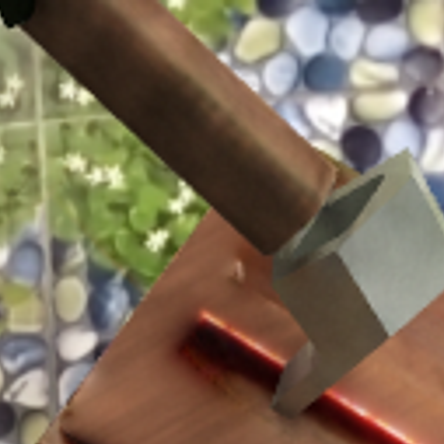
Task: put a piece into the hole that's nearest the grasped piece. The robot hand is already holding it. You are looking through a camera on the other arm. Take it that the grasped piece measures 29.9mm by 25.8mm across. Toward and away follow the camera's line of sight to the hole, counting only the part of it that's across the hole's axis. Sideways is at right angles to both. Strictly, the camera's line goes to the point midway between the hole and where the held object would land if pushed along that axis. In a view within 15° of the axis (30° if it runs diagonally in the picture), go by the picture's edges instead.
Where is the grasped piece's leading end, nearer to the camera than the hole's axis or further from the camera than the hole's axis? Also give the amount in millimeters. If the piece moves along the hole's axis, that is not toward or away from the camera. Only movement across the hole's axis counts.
Can't tell exactly from this view: probably between 7.0 mm nearer and 11.0 mm further. A closer look or another angle would help.
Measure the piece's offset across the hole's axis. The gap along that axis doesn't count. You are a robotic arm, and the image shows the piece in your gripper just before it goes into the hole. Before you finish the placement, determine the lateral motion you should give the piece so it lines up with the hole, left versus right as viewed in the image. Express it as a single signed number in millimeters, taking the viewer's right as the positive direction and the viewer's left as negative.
+7.4 mm
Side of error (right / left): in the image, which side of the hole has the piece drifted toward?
Left
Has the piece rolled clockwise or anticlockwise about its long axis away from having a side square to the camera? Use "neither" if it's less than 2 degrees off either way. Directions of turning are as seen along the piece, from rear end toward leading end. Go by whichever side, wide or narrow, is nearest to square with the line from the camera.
clockwise
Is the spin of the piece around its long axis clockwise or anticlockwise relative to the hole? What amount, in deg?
anticlockwise, 15 degrees
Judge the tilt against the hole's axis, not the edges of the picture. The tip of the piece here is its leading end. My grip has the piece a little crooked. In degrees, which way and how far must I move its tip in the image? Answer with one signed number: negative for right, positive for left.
10°
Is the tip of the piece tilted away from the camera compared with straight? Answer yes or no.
no
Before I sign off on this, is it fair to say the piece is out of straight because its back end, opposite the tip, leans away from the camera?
Yes
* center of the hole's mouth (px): (335, 219)
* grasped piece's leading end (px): (304, 219)
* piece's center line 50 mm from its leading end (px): (215, 133)
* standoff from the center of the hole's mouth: 8.4 mm
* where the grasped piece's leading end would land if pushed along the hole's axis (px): (314, 235)
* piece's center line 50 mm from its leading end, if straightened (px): (235, 111)
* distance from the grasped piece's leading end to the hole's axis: 7.4 mm
